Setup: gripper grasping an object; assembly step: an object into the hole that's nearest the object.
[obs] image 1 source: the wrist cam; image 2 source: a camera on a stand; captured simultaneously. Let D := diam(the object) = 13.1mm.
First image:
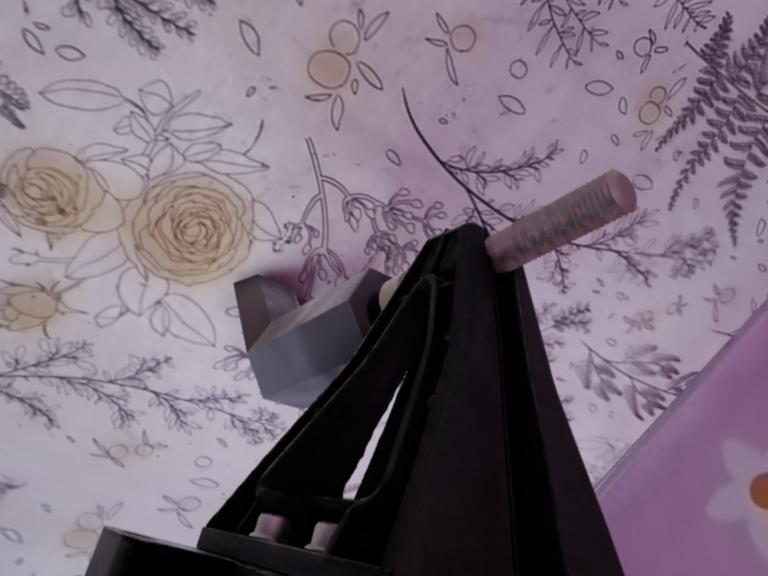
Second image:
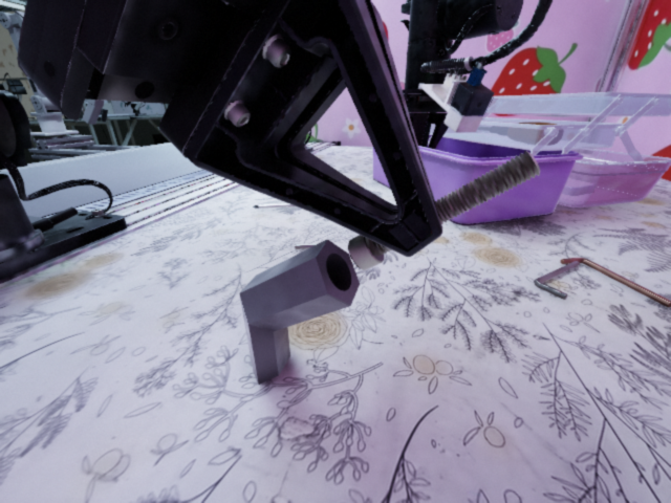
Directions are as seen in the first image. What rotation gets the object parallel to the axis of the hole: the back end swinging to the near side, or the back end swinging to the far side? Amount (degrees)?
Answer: Far side, 5°

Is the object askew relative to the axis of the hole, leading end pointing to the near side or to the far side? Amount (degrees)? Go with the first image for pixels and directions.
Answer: Far side, 5°

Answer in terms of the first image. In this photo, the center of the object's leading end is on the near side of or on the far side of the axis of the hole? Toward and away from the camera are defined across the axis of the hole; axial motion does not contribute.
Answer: Near side

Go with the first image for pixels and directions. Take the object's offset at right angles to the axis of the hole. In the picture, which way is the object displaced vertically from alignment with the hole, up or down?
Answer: Up
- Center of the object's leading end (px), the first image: (399, 306)
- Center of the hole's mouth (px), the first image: (390, 317)
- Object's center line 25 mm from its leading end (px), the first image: (472, 268)
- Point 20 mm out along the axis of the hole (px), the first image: (448, 290)
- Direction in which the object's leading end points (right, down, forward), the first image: [-0.60, 0.34, 0.72]
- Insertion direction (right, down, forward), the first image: [-0.67, 0.35, 0.66]
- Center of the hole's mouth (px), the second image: (339, 271)
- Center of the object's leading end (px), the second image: (357, 255)
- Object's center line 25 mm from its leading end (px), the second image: (415, 224)
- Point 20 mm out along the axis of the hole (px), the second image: (383, 253)
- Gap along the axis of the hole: 8.2 mm
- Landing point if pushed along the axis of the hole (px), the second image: (340, 262)
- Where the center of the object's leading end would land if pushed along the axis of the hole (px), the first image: (376, 316)

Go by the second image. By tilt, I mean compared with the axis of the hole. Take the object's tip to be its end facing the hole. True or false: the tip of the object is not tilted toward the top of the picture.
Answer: True

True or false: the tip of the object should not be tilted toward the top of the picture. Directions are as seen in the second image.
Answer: False
